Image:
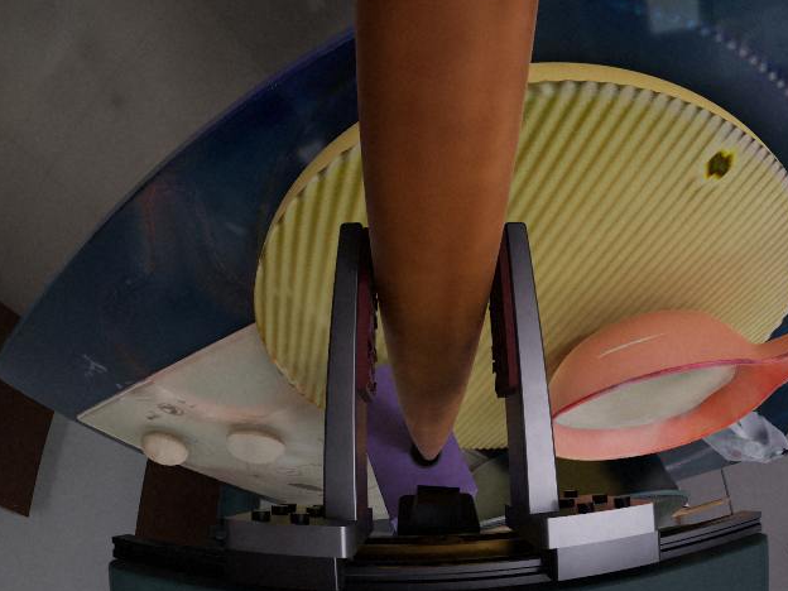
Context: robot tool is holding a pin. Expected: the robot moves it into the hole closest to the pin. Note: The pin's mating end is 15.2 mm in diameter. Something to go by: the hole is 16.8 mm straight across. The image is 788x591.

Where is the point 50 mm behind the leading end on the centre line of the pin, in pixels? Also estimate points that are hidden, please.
[429, 430]

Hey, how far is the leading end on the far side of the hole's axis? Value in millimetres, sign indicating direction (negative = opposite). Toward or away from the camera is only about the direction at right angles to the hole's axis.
-1.0

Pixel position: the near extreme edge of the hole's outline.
[425, 466]

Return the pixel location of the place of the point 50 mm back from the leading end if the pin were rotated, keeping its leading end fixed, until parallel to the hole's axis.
[429, 422]

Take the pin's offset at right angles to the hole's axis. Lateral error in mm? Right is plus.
2.3 mm

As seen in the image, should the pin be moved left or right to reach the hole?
Left

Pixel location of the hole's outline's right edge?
[439, 452]

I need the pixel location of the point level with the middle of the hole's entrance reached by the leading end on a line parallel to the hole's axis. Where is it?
[429, 454]

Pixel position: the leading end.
[429, 454]

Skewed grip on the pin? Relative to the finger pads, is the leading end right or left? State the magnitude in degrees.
0°

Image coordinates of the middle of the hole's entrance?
[425, 453]

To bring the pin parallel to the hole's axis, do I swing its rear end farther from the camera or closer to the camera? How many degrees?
farther, 4°

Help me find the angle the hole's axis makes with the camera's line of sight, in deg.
19°

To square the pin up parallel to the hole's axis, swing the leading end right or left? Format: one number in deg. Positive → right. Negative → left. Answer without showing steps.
0
